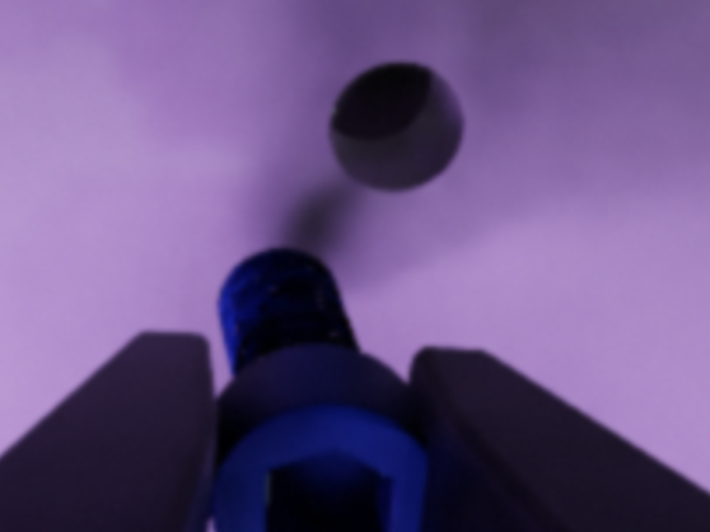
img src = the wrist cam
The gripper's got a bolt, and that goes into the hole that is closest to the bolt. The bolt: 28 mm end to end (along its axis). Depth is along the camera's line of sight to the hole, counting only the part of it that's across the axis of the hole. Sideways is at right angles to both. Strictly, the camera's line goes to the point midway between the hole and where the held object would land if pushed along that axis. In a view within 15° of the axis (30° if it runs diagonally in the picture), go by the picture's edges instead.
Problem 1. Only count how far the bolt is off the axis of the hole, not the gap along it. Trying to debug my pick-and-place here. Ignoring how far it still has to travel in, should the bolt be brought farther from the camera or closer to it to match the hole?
Closer

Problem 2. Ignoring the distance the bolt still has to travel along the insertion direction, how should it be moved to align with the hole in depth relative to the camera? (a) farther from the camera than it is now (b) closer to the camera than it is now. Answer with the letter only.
b

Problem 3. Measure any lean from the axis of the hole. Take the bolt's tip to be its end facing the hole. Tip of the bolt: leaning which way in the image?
Right

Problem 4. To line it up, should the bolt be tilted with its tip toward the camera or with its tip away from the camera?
Tilt it 4° with its tip away from the camera.

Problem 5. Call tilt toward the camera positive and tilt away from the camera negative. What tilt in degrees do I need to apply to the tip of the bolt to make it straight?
-4°

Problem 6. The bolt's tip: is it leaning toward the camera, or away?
toward

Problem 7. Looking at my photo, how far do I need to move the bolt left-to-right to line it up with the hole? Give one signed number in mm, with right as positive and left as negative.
+11.8 mm

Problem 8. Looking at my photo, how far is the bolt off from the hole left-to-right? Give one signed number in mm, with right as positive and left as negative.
-11.8 mm

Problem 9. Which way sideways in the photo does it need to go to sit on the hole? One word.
right
